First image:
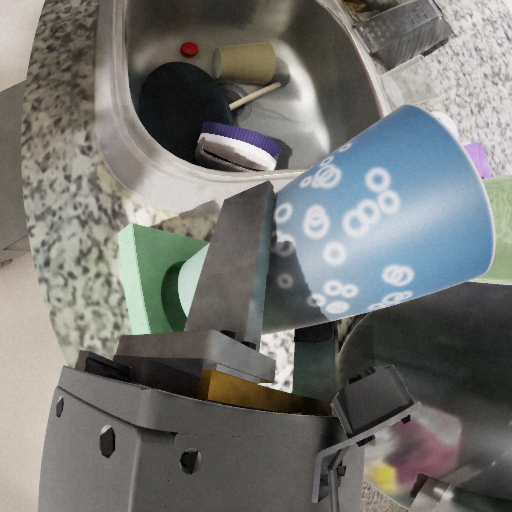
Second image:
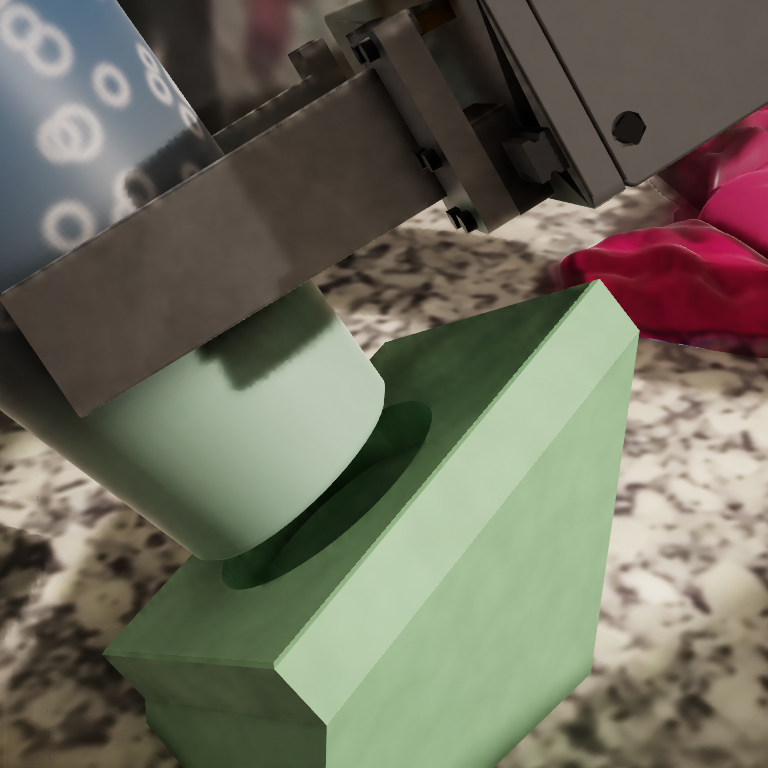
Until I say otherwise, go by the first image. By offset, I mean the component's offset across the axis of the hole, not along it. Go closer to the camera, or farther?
Closer.
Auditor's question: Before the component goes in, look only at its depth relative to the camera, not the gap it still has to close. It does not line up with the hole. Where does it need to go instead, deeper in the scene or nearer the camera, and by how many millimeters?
Nearer the camera, 3 mm
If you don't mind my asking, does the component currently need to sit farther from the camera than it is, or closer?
closer
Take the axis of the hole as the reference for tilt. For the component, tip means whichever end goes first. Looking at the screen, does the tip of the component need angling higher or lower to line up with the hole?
Higher
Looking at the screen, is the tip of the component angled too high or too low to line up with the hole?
Too low
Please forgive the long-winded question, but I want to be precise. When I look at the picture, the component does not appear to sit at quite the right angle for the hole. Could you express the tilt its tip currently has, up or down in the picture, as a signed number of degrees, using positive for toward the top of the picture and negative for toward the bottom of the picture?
-2°
